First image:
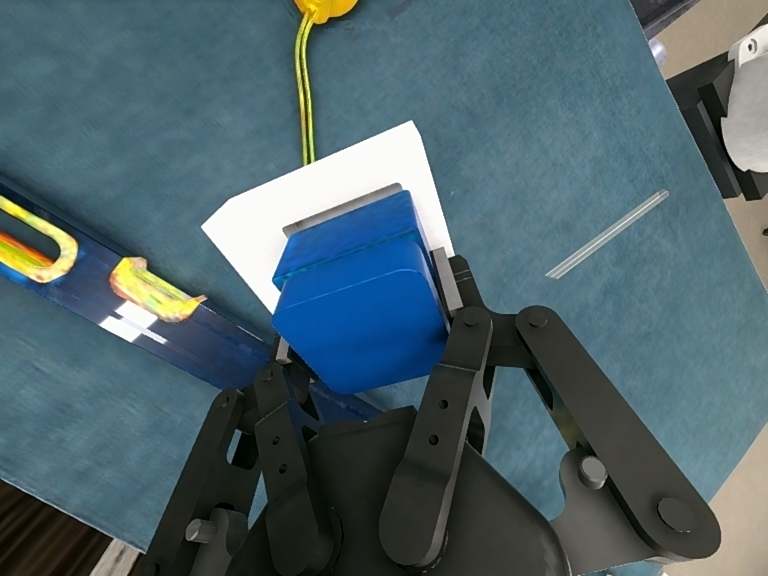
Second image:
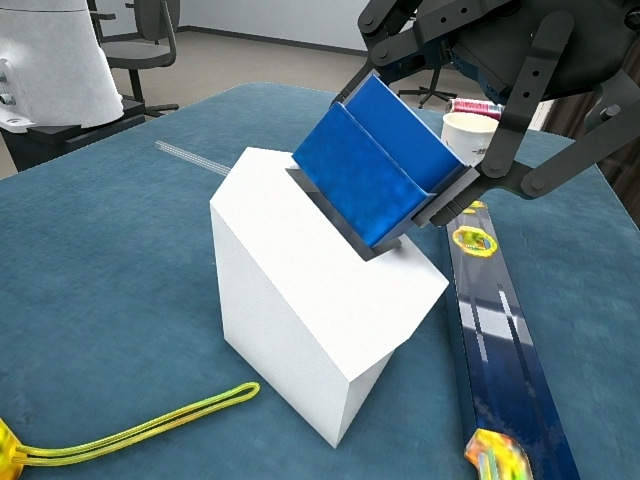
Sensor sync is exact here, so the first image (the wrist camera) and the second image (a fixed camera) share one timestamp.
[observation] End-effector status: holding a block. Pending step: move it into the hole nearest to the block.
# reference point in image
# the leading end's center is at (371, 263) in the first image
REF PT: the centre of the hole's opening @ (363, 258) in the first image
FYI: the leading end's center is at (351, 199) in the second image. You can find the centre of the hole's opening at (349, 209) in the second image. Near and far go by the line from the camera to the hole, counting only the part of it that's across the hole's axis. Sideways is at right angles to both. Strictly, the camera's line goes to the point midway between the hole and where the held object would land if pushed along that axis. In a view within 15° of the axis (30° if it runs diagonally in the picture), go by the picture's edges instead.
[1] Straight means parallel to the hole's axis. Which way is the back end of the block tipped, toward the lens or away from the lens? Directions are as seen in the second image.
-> Away from the lens
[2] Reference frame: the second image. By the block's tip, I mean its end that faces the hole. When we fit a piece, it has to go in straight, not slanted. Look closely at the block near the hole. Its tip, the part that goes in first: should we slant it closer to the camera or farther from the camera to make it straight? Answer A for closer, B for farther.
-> B
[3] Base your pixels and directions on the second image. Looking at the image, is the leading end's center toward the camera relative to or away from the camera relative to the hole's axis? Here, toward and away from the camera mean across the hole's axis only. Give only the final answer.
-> Away
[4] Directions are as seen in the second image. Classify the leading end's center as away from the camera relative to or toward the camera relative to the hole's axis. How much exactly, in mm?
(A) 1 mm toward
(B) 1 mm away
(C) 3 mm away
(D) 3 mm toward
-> C
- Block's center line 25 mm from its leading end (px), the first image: (371, 294)
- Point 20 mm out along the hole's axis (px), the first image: (362, 279)
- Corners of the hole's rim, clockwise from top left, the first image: (280, 228), (399, 180), (436, 284), (337, 315)
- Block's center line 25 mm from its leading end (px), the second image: (383, 167)
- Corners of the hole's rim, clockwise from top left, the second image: (283, 168), (337, 171), (403, 243), (365, 262)
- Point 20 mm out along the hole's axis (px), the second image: (373, 183)
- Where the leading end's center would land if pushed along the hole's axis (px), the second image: (346, 204)
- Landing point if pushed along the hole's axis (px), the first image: (371, 259)
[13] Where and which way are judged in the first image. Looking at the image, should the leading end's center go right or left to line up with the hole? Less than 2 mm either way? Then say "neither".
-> Left
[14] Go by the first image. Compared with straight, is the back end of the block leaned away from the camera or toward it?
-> Away from the camera
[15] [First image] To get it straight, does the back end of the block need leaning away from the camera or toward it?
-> Toward the camera
